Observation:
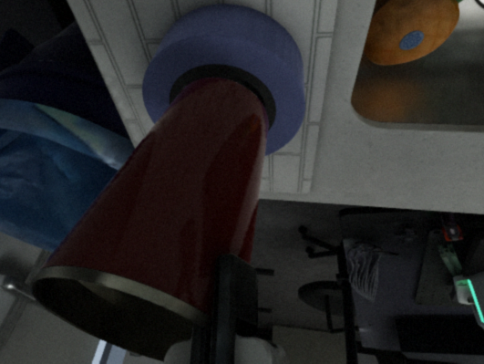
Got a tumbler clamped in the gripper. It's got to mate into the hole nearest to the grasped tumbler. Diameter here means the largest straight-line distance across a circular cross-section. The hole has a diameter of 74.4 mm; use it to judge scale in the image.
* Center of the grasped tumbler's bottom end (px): [221, 118]
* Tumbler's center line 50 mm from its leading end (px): [200, 168]
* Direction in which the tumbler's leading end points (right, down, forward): [0.24, -0.66, 0.71]
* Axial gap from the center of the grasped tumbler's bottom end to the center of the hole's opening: 31.2 mm
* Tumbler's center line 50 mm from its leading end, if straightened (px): [209, 173]

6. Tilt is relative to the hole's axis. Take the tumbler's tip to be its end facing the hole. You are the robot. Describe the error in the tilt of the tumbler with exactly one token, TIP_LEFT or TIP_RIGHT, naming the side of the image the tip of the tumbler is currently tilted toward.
TIP_RIGHT

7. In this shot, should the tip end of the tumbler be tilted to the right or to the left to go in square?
It should be tilted to the left.

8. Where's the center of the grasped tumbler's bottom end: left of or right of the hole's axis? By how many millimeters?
Right, 1.0 mm

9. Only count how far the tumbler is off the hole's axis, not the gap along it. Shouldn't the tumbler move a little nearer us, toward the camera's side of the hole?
No

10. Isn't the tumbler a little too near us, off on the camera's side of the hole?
Yes

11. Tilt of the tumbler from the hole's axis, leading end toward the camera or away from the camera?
Away

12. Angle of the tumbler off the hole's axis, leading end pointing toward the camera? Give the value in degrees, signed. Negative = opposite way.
-3.8
